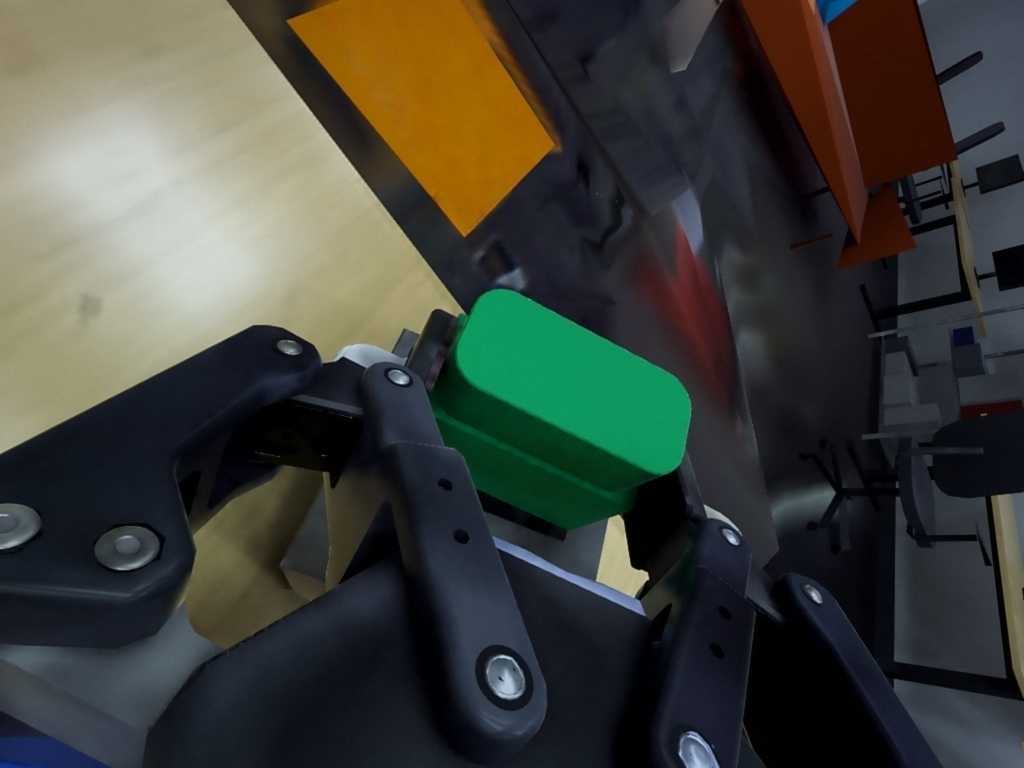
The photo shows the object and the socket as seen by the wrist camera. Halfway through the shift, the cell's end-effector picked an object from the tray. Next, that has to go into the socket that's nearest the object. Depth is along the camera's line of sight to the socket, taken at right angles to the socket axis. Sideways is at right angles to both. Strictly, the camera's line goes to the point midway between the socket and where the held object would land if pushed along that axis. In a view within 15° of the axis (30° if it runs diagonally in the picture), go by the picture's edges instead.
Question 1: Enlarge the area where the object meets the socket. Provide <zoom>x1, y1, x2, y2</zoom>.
<zoom>240, 250, 660, 670</zoom>
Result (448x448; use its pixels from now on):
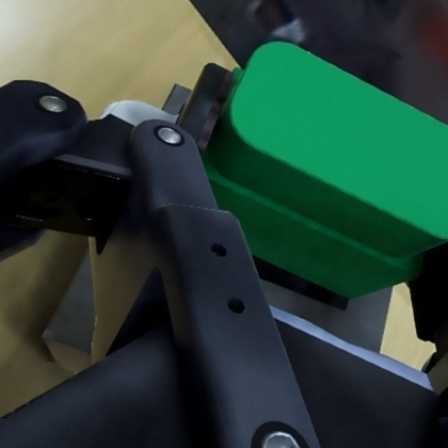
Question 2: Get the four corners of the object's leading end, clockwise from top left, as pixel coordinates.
(203, 124), (378, 210), (353, 300), (160, 213)
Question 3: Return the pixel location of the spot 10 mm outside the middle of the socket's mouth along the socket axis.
(271, 213)
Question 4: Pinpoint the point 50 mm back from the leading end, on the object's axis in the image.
(348, 152)
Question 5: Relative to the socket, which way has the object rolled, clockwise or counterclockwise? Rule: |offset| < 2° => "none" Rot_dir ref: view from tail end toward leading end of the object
none
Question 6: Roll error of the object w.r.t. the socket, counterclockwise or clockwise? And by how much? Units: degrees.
clockwise, 1°
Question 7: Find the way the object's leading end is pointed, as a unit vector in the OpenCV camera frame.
[-0.34, 0.38, 0.86]
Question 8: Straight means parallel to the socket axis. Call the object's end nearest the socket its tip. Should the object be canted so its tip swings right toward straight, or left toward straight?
Right
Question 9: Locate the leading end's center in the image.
(277, 211)
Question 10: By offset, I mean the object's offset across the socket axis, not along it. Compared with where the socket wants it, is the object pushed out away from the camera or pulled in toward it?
Pushed out
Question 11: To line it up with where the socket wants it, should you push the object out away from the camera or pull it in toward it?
Pull in
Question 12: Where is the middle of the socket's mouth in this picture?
(264, 225)
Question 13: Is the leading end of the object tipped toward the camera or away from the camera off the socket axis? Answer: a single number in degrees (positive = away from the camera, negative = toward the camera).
2
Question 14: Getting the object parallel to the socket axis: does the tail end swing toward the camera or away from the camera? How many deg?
away, 2°
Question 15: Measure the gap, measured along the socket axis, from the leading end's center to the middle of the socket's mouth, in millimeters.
9.4 mm
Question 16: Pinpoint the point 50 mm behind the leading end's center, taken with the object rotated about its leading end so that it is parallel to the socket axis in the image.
(327, 131)
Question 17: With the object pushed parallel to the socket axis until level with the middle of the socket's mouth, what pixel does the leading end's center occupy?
(270, 222)
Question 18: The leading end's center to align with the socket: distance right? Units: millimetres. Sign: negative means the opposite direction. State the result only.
-1.3
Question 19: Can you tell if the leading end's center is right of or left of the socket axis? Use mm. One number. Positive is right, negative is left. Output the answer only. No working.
1.3
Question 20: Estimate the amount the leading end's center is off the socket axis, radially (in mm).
2.3 mm
